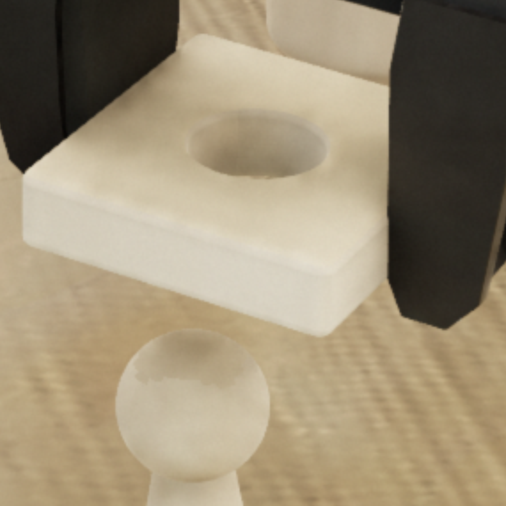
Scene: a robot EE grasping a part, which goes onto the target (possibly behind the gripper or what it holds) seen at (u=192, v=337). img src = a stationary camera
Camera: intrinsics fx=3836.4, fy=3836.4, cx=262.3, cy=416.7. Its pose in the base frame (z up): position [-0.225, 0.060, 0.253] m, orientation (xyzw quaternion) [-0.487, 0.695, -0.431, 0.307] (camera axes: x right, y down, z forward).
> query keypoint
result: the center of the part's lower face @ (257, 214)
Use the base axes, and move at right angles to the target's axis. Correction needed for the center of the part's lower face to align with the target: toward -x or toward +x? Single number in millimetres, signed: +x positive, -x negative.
6.6
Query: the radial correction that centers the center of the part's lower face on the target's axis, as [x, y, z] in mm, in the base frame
[6.6, 6.7, 0.0]
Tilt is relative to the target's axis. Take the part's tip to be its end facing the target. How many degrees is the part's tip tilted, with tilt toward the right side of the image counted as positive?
-2.4°
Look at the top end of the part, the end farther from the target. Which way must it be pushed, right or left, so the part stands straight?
Left
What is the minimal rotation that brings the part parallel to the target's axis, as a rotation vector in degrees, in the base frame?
[0, 7, 0]
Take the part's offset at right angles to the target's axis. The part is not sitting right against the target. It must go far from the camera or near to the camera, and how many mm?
Far from the camera, by 4.1 mm.
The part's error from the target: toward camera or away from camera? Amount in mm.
Toward camera, 4.1 mm.
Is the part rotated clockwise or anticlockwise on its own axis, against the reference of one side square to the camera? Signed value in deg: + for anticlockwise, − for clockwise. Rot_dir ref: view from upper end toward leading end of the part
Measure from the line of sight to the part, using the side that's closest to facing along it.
-27.2
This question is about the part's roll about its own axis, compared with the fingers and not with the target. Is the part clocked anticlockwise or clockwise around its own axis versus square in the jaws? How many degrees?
Anticlockwise, 0.5°
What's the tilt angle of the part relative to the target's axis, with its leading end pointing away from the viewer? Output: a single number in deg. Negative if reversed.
6.6
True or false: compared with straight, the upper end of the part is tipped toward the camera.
True
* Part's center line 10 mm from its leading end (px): (260, 144)
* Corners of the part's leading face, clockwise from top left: (14, 248), (195, 98), (491, 183), (325, 344)
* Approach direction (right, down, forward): [0.01, 0.90, 0.44]
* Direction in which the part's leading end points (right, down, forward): [-0.04, 0.84, 0.54]
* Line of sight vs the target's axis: 65.1°
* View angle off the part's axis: 60.3°
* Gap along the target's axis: 18.8 mm
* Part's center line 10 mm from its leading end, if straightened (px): (256, 140)
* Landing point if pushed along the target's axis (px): (258, 350)
